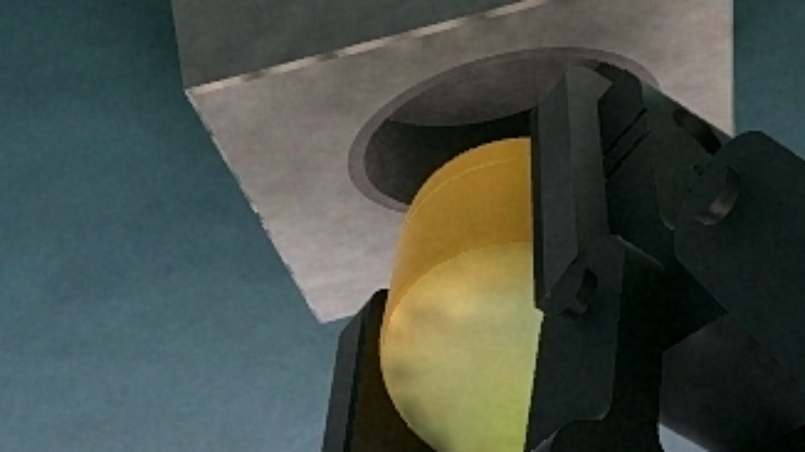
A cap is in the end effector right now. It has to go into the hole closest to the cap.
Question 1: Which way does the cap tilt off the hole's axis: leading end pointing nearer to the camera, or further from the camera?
Further
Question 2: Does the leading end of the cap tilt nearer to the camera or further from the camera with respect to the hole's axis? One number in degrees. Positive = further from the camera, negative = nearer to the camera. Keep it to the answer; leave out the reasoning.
34
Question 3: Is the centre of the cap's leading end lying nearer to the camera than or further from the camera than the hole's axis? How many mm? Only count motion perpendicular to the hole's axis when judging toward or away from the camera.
Nearer, 0.6 mm
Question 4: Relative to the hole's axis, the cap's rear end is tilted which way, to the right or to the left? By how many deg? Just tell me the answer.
Left, 12°
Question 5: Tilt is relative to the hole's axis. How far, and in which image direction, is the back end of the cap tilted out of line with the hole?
12° to the left
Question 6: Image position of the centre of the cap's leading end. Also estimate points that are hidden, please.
(538, 257)
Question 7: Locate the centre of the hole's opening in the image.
(507, 138)
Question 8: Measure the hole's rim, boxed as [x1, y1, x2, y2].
[363, 56, 646, 209]
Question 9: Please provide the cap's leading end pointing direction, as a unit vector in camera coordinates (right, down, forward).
[0.09, -0.41, 0.91]
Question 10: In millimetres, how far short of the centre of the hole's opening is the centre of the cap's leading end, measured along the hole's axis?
16.5 mm
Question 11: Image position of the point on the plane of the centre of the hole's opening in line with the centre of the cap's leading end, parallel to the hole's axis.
(506, 135)
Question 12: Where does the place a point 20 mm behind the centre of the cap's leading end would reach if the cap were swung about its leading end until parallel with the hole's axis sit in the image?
(581, 422)
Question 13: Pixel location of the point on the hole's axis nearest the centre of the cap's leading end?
(538, 260)
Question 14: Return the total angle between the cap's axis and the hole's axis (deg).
36°
